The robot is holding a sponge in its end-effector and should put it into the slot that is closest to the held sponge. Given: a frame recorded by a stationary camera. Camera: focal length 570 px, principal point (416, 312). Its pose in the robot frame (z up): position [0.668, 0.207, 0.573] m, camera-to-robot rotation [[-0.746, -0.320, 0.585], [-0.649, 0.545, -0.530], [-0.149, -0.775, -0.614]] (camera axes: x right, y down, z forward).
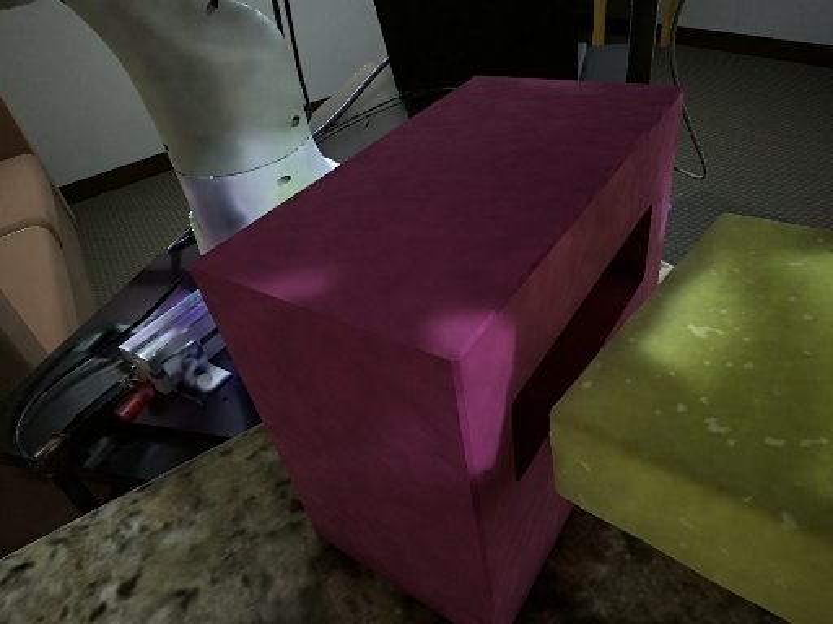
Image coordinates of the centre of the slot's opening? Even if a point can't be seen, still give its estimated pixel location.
(593, 326)

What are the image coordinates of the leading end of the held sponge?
(643, 335)

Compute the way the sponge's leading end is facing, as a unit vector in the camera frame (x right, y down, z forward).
[-0.72, -0.29, 0.63]

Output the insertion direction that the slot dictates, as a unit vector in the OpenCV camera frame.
[-0.81, -0.26, 0.52]

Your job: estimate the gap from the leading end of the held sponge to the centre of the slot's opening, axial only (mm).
10

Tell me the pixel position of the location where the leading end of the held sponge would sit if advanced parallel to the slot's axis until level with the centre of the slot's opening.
(592, 321)

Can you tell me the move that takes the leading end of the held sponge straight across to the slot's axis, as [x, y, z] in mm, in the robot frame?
[0.1, -0.6, -1.8]

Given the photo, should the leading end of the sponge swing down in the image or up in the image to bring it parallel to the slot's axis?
Down

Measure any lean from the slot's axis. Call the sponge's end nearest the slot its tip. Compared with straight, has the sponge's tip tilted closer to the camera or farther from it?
Farther from the camera.

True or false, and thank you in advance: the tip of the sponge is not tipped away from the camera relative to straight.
False

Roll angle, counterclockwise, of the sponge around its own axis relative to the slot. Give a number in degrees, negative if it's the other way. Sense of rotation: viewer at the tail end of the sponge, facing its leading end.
-0.4

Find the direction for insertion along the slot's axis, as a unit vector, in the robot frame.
[0.99, 0.11, 0.00]

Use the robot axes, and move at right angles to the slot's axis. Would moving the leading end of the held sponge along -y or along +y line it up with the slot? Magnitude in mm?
1 mm -y

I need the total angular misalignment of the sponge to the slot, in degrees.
8.1
